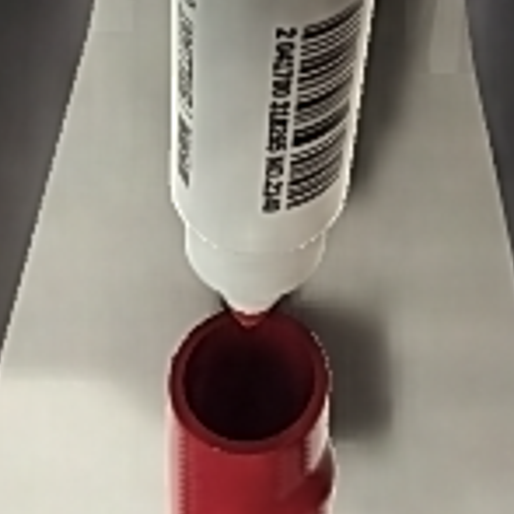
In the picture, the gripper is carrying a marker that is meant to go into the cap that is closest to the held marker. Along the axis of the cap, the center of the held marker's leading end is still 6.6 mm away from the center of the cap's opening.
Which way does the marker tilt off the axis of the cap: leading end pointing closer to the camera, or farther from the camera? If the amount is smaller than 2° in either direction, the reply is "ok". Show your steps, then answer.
If it were straight, the marker would be seen about 29° from end-on
It's seen about 28° from end-on
Its back end leans 29 - 28 = 1° closer to the camera, so its leading end points farther from the camera
Final answer: ok

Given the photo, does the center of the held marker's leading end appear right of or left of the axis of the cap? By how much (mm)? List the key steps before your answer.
Leading end at [249, 320], cap at [249, 378]
Gap along the axis ≈ 6.6 mm
Pushed straight in, it lands at [247, 356]
Its miss has a component of 3.1 px left
Scale that way ≈ 10.78 px/mm
Offset = 3.1 / 10.78 = 0.3 mm
Final answer: Left, 0.3 mm

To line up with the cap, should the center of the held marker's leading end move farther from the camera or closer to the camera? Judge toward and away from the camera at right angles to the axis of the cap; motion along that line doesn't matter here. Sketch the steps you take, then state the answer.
Leading end at [249, 320], cap at [249, 378]
Gap along the axis ≈ 6.6 mm
Pushed straight in, it lands at [247, 356]
Its miss has a component of 22.0 px farther from the camera
Scale that way ≈ 10.05 px/mm
Offset = 22.0 / 10.05 = 2.2 mm
Final answer: Closer

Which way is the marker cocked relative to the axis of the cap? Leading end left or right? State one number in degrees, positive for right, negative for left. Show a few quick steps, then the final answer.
Leading end at [249, 320]
30 mm back along its center line: [263, 134]
If it were straight, that would be at [258, 130]
The difference has a component of 5.2 px right
At about 12.45 px/mm, that's 5.2 / 12.45 = 0.4 mm
Its back end leans asin(0.4 / 30) = 1° that way, so its leading end points left
Final answer: -1

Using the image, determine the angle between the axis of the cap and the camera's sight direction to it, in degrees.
27°
